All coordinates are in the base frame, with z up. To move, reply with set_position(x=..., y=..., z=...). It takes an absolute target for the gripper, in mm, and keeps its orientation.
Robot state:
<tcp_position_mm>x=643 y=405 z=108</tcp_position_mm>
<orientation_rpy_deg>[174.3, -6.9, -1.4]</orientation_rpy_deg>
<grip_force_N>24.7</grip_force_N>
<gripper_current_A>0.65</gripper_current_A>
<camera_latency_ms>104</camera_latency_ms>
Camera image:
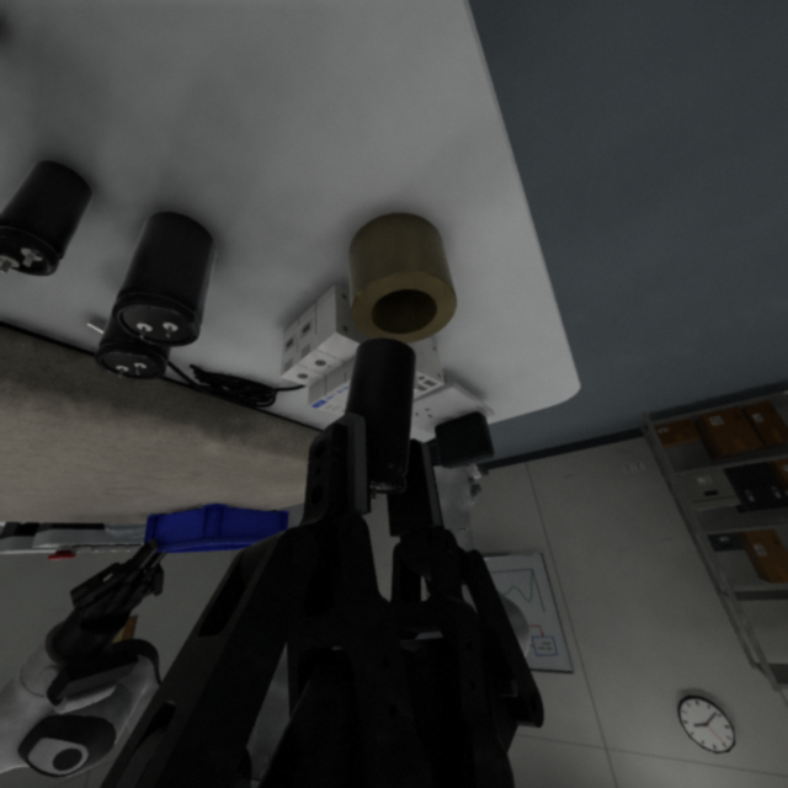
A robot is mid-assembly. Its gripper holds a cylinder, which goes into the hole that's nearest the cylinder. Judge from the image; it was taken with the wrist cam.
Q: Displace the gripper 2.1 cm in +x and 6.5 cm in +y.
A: set_position(x=664, y=470, z=108)
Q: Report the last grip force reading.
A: 24.7 N
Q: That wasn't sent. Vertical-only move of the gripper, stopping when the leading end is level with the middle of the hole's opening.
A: set_position(x=643, y=405, z=88)
